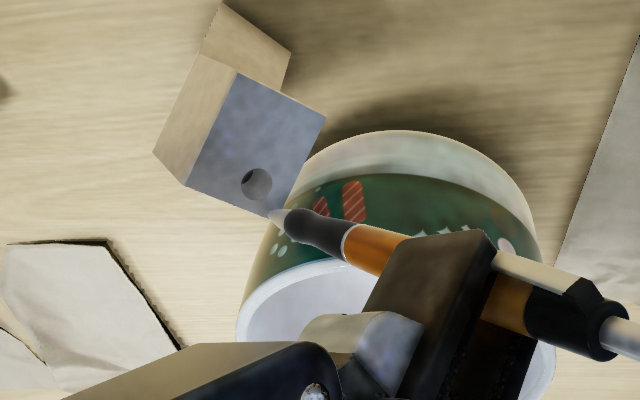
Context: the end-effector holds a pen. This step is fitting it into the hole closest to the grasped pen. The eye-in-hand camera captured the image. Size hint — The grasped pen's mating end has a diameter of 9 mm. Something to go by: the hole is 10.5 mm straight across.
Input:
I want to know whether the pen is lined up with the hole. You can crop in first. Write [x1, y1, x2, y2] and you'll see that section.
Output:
[180, 140, 320, 280]
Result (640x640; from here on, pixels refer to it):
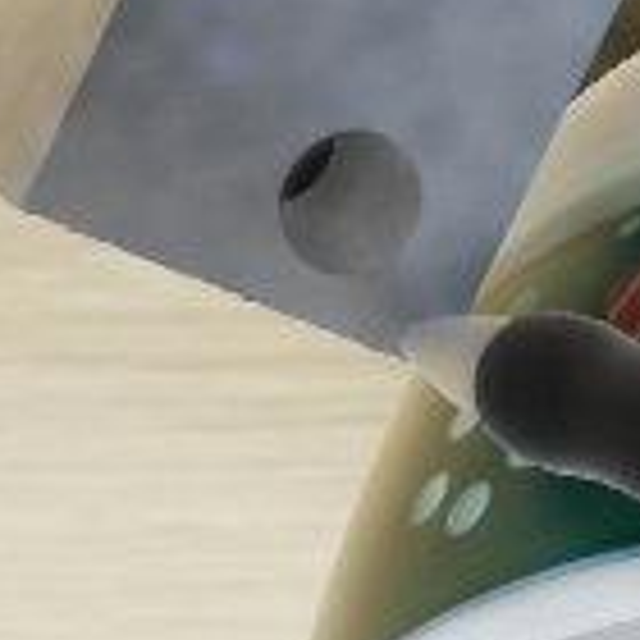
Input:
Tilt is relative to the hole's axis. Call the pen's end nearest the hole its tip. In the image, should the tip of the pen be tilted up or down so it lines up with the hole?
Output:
up
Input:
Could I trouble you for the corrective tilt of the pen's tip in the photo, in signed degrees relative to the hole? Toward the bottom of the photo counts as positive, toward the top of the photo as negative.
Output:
-8.8°
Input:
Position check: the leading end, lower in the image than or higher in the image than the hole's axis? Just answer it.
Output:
lower
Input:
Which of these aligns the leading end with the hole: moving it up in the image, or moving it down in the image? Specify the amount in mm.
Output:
up, 10.3 mm
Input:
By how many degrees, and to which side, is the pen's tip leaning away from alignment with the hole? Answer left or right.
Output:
4.9 degrees, left
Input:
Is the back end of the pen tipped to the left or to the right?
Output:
right
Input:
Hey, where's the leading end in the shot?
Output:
(418, 341)
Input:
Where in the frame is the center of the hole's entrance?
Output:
(351, 203)
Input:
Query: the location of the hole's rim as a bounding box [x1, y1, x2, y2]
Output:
[279, 129, 422, 275]
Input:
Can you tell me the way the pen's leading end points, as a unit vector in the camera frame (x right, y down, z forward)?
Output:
[-0.49, -0.13, 0.86]
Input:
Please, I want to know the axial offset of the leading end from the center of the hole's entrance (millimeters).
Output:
1.5 mm
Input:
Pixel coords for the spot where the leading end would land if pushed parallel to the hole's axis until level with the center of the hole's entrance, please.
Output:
(410, 335)
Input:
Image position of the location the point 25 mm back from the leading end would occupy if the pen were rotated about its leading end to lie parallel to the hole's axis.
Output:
(560, 464)
